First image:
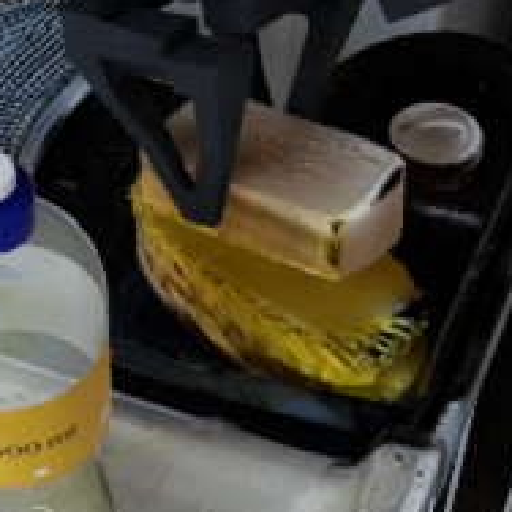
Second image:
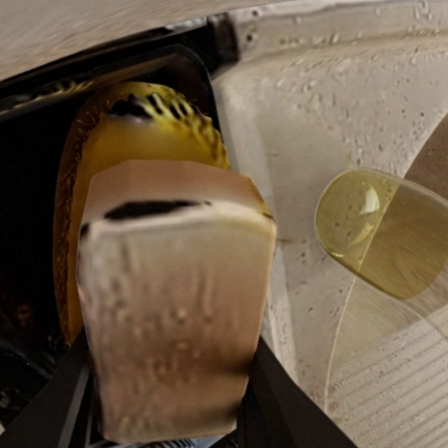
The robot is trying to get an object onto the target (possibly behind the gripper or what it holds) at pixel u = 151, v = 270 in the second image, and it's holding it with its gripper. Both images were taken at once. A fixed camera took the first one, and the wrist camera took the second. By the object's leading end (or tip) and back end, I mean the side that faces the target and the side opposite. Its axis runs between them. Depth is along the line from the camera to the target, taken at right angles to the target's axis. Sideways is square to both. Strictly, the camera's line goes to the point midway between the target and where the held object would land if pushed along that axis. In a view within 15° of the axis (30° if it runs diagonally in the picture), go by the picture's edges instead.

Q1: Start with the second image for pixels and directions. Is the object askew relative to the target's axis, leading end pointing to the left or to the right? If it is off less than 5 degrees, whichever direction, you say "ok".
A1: Right
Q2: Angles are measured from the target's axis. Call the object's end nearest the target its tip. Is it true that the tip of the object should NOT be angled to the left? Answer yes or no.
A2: no
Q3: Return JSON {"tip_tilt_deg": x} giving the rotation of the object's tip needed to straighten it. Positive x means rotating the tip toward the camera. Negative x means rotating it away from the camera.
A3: {"tip_tilt_deg": -3}
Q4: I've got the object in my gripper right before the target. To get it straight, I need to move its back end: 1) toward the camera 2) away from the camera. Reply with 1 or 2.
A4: 1
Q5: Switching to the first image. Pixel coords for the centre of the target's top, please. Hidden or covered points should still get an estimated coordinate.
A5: [273, 242]
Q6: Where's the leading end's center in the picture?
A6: [275, 216]
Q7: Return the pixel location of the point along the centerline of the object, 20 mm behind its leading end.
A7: [276, 167]
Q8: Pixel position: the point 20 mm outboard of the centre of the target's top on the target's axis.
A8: [275, 207]
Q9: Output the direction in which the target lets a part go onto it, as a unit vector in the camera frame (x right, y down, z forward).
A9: [0.05, 0.57, 0.82]
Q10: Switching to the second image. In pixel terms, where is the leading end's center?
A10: [167, 289]
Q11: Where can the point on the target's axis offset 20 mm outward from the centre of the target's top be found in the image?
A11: [166, 296]
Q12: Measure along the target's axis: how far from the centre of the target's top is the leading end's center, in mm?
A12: 16.8 mm
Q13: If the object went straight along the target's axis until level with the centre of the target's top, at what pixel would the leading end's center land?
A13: [153, 268]
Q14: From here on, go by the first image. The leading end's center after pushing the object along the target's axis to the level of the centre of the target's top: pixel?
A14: [273, 245]
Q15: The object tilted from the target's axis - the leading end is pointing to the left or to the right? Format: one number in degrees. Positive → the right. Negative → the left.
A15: 1
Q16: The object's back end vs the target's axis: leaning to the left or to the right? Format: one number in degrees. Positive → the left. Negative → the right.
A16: 1
